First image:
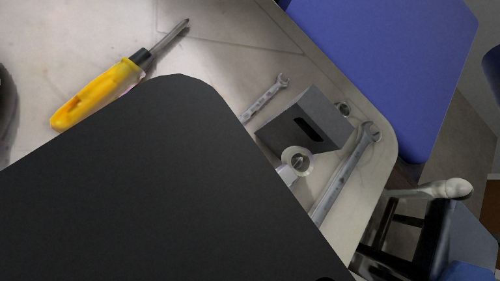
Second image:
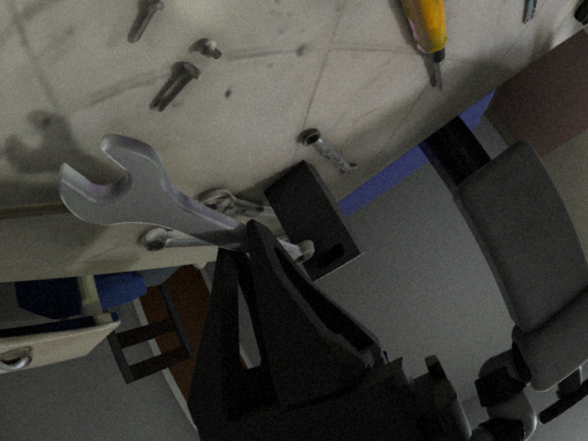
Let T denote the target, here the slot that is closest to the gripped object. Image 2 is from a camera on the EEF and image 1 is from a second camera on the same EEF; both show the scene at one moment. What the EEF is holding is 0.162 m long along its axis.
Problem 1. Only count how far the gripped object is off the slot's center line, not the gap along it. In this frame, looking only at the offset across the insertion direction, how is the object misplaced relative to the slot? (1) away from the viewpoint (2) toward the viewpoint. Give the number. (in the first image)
1
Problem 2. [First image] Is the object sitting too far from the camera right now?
Yes
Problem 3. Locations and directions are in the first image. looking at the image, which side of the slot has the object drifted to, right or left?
right
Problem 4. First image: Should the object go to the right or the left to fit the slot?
It should go to the left.
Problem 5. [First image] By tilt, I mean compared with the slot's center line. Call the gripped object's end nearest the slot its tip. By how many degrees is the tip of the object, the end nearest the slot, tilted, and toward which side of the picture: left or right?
12° to the right
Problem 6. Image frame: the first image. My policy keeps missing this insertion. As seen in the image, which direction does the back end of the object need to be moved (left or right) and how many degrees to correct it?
Right, 12 degrees
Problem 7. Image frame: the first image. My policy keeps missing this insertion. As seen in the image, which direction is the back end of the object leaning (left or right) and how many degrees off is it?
Left, 12 degrees
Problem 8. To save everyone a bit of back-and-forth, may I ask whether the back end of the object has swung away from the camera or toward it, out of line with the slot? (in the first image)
Away
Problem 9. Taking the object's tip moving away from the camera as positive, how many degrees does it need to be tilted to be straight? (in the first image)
6°
